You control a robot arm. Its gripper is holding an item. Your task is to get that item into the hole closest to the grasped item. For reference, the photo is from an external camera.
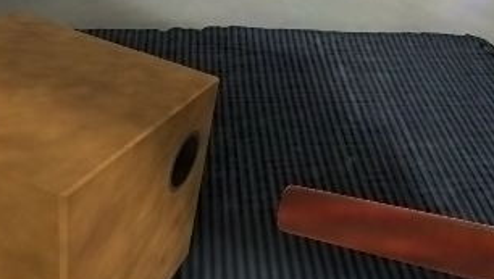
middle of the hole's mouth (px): (185, 161)
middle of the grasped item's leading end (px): (285, 207)
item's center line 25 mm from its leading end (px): (435, 241)
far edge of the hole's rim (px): (192, 164)
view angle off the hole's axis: 72 degrees
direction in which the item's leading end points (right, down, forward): [-0.92, -0.12, 0.37]
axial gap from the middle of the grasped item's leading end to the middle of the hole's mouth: 21.2 mm
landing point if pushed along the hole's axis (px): (179, 167)
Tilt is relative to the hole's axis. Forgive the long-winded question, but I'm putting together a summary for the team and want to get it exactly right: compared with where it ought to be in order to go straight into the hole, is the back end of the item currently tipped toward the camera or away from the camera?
Toward
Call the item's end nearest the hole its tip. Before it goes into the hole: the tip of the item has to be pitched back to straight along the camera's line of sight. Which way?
Toward the lens
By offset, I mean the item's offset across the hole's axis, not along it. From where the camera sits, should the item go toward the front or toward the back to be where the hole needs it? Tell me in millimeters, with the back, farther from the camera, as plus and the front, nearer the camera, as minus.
+1.8 mm
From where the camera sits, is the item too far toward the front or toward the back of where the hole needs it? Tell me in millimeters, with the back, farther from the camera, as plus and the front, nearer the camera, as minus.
-1.8 mm
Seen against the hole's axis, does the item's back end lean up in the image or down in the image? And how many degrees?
up, 7 degrees
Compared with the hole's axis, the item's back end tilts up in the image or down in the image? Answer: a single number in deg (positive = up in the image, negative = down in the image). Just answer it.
7
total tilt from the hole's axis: 15 degrees
